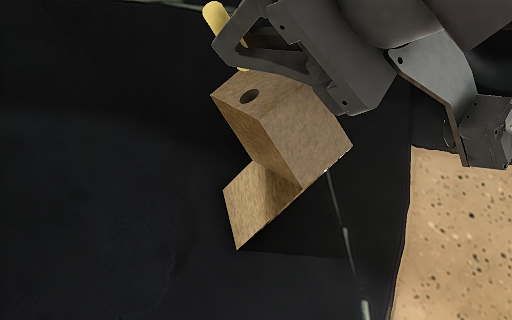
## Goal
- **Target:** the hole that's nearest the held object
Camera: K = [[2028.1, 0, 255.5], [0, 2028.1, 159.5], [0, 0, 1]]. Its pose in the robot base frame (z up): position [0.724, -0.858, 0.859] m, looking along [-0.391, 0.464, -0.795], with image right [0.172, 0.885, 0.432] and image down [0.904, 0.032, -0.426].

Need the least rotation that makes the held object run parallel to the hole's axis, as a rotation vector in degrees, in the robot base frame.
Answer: [0, 0, 1]

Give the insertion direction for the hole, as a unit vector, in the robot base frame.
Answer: [0.54, 0.68, -0.50]

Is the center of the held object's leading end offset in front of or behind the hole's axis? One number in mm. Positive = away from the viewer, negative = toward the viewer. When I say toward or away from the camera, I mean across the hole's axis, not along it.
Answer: -2

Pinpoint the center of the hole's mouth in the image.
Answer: (249,96)

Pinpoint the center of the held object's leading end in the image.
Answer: (248,67)

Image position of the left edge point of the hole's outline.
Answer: (239,102)

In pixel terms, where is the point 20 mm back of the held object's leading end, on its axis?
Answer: (228,36)

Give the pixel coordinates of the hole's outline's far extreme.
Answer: (246,91)

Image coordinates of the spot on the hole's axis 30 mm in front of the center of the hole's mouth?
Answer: (219,49)

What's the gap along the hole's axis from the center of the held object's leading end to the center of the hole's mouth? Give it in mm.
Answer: 15 mm

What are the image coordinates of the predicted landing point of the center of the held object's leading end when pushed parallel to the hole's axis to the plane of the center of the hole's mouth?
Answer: (263,90)

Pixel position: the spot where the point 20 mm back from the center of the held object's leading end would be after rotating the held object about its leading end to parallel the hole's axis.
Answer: (228,36)
